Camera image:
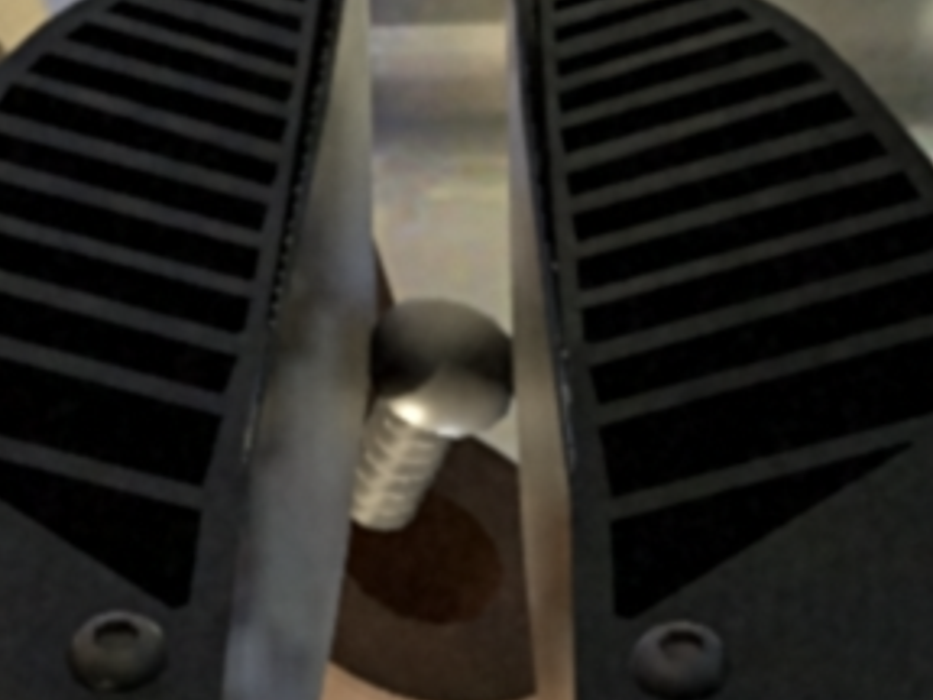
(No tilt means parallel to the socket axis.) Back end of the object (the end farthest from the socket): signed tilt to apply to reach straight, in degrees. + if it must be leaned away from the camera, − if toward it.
5°

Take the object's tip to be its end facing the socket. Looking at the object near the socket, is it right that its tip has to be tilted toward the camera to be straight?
Yes

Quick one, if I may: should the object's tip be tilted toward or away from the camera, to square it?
Toward

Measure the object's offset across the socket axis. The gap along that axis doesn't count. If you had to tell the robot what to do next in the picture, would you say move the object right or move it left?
I'd say move it right.

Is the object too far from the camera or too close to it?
Too close to the camera, by 1.8 mm.

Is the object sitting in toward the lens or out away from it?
in

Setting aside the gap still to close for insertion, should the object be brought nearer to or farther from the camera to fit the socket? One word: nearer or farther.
farther
